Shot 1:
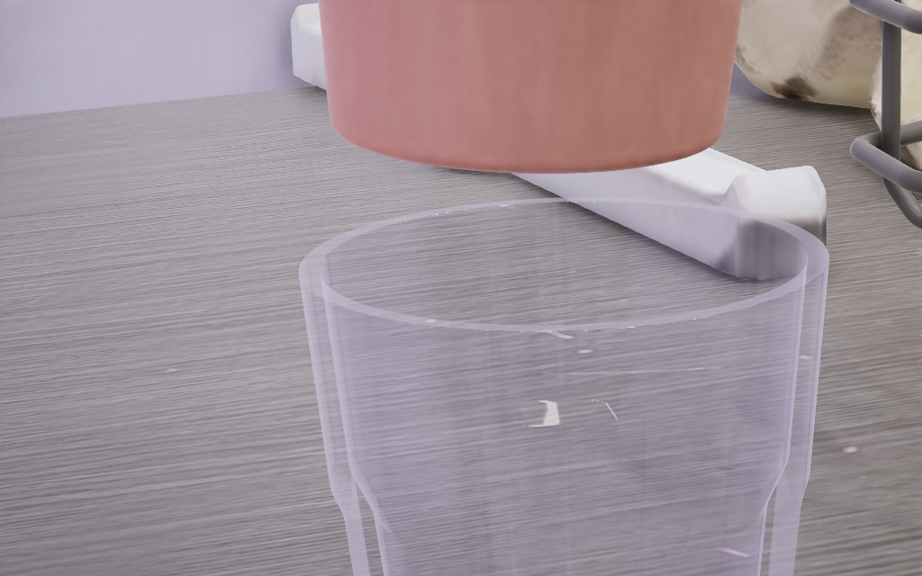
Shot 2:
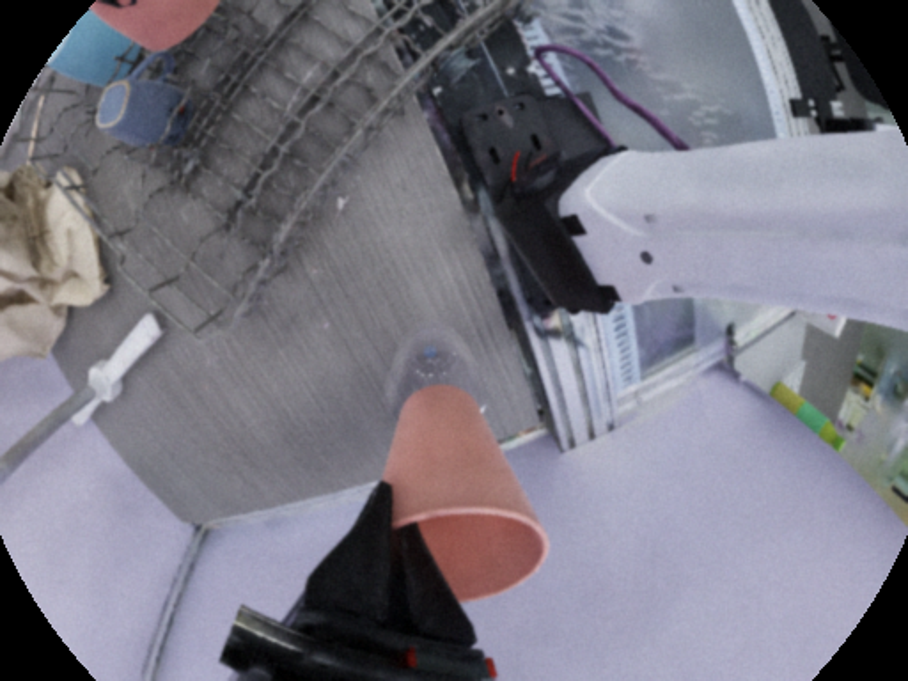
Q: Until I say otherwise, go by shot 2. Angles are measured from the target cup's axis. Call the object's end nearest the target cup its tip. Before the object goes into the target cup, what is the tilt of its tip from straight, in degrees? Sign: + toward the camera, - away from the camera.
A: -3.3°
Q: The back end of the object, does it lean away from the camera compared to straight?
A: No
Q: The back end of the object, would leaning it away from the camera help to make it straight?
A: Yes
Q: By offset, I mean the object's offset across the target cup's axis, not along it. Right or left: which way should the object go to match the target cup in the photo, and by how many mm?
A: Left, 1 mm
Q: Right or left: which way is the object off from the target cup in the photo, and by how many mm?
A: Right, 1 mm
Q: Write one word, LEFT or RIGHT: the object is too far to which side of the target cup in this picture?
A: RIGHT
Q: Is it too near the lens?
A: No
